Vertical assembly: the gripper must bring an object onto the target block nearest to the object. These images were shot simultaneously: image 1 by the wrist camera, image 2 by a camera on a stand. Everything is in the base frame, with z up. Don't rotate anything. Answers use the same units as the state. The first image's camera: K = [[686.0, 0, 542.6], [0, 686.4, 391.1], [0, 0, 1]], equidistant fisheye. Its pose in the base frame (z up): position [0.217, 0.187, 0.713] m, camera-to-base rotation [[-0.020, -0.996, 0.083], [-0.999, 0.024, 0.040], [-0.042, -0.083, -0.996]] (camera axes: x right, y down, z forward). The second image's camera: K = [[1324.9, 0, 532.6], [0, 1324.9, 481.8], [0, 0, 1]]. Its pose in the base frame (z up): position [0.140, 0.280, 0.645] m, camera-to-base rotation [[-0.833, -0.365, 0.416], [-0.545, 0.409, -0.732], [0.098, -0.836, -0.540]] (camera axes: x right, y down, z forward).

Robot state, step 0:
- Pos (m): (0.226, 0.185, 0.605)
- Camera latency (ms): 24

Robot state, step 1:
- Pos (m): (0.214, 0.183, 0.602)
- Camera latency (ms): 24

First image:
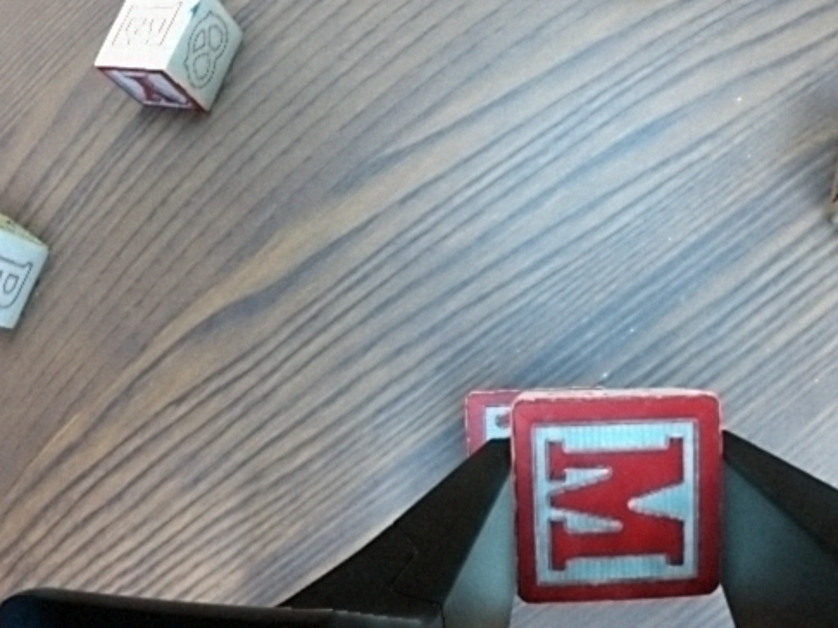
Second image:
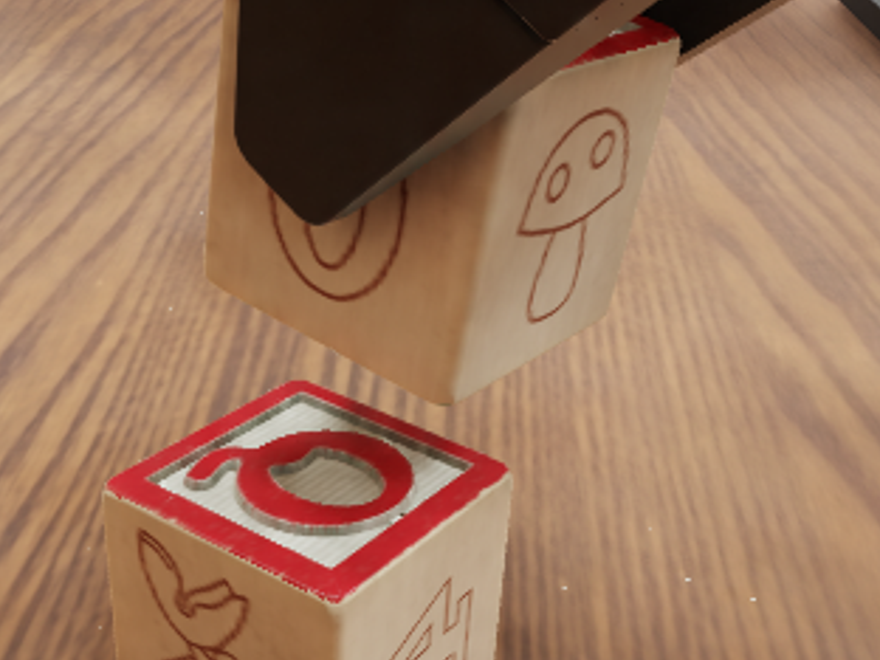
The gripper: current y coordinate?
0.183

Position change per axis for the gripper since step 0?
(-0.012, -0.002, -0.003)

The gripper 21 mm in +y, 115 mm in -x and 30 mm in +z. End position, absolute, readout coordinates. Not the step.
(0.099, 0.204, 0.632)

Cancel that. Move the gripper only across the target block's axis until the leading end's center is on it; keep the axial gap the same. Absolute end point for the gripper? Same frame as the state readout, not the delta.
(0.216, 0.195, 0.602)
